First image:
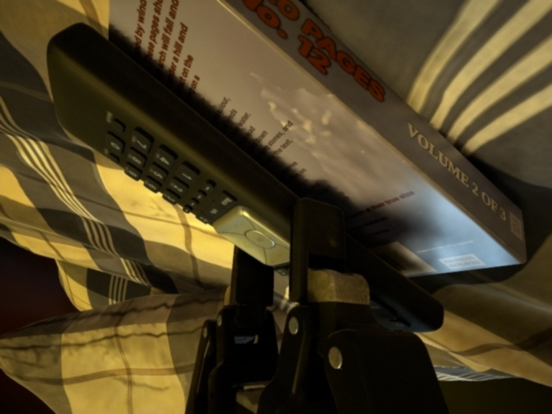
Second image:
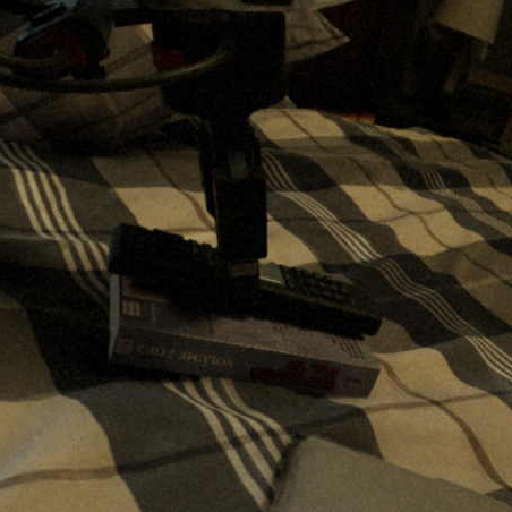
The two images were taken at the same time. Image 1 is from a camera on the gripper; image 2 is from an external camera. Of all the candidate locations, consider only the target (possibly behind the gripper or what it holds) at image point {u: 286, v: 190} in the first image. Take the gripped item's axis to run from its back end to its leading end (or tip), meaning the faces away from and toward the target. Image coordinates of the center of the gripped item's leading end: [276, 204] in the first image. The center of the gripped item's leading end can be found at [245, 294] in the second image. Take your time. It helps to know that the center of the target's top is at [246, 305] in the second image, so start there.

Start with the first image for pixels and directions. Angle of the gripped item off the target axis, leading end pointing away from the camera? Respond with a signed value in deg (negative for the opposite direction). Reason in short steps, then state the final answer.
If it were straight, the gripped item would be seen about 59° from end-on
It's seen about 59° from end-on
Its back end leans 59 - 59 = 0°
Answer: 0
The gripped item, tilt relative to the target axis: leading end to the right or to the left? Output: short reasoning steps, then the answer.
Leading end at [276, 204]
20 mm back along its center line: [259, 239]
If it were straight, that would be at [260, 240]
The difference has a component of 1.3 px to the left
At about 2.28 px/mm, that's 1.3 / 2.28 = 0.6 mm
Its back end leans asin(0.6 / 20) = 2° that way, so its leading end points to the right
Answer: Right
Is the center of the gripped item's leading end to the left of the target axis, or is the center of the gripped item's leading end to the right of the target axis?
Left
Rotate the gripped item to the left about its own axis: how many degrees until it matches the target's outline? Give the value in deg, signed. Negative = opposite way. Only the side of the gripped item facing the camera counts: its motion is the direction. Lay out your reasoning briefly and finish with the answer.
Across its leading end, its midline runs from [90, 66] to [401, 297]
Matched to the target, that would run from [90, 72] to [406, 297]
So it's rolled about 2° to the right
Answer: 2
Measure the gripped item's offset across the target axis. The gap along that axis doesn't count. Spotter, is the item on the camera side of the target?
No
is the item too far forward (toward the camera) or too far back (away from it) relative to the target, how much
too far back, 7.3 mm
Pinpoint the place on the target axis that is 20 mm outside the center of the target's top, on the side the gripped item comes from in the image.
[270, 226]
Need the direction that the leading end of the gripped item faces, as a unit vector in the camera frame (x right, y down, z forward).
[0.38, -0.77, 0.52]
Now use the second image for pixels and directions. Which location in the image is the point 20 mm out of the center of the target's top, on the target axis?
[255, 280]
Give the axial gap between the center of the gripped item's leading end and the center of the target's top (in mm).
4.8 mm
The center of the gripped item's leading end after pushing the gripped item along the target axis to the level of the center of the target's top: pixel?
[243, 300]
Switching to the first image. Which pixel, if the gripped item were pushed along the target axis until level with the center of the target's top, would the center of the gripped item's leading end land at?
[280, 196]
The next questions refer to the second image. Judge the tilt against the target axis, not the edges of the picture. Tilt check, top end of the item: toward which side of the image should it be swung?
Left
